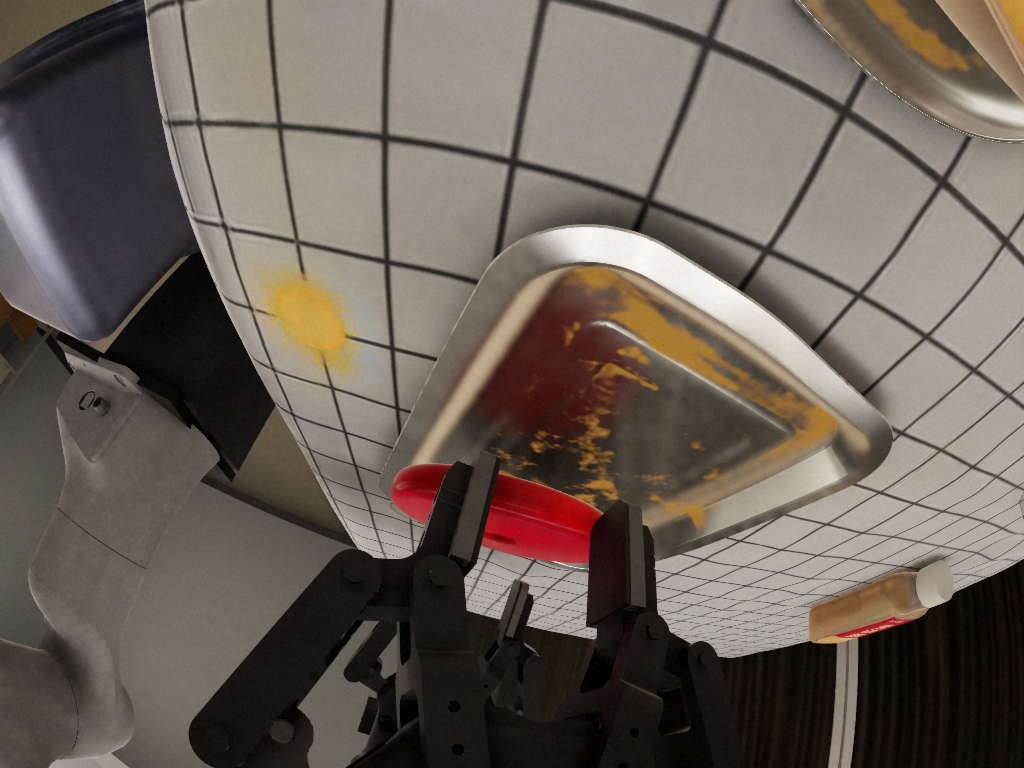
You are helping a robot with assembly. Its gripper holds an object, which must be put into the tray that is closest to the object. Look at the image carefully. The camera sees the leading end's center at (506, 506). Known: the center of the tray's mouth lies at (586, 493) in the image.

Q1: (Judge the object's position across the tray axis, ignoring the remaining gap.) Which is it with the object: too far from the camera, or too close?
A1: Too close to the camera, 20.6 mm.
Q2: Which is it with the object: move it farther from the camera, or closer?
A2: Move it farther from the camera, 20.6 mm.
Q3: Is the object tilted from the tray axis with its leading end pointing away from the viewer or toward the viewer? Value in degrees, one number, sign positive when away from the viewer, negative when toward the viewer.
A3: -8.5
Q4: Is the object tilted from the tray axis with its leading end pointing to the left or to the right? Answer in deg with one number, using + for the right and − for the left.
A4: 1.4
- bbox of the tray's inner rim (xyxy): [388, 229, 887, 574]
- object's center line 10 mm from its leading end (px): (500, 528)
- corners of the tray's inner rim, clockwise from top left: (560, 229), (887, 455), (591, 574), (388, 499)
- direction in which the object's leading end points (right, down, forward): [0.25, -0.84, 0.48]
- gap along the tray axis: 23.7 mm
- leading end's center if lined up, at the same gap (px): (578, 537)
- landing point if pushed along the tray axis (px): (518, 460)
